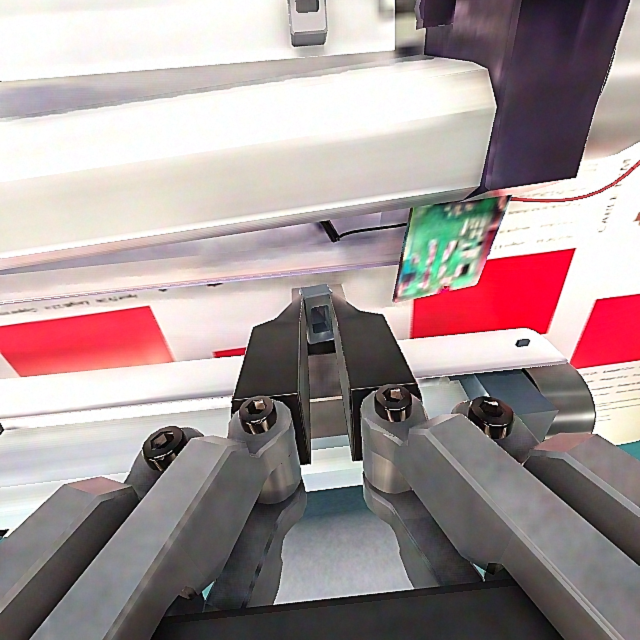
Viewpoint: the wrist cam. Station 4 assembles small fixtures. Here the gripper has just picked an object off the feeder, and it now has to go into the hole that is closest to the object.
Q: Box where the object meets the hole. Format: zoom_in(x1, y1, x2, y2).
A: zoom_in(270, 260, 370, 360)
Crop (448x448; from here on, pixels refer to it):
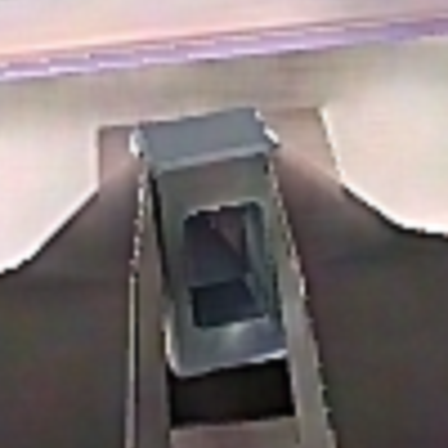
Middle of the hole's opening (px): x=227, y=384
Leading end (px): x=226, y=345
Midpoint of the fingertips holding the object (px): x=208, y=166
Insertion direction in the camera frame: [0.07, 0.85, 0.52]
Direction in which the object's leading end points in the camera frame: [0.09, 0.86, 0.51]
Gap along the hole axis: 3.9 mm
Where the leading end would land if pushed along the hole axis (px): x=229, y=382
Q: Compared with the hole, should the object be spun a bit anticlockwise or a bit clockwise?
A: clockwise
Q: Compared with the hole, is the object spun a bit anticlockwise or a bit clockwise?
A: anticlockwise
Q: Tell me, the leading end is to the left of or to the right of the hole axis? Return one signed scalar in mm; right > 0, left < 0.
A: 0.2
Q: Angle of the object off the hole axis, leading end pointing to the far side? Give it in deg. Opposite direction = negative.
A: -1
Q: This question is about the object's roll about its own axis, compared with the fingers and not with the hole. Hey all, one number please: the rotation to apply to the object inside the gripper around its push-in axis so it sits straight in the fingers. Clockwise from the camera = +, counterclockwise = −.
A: 11°
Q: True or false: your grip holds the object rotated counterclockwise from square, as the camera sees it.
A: True
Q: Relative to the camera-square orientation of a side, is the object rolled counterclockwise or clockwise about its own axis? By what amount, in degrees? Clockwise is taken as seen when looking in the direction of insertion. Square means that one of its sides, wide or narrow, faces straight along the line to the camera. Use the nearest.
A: Counterclockwise, 11 degrees
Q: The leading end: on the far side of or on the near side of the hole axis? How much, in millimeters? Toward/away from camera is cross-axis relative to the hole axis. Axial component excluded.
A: Far side, 0.2 mm
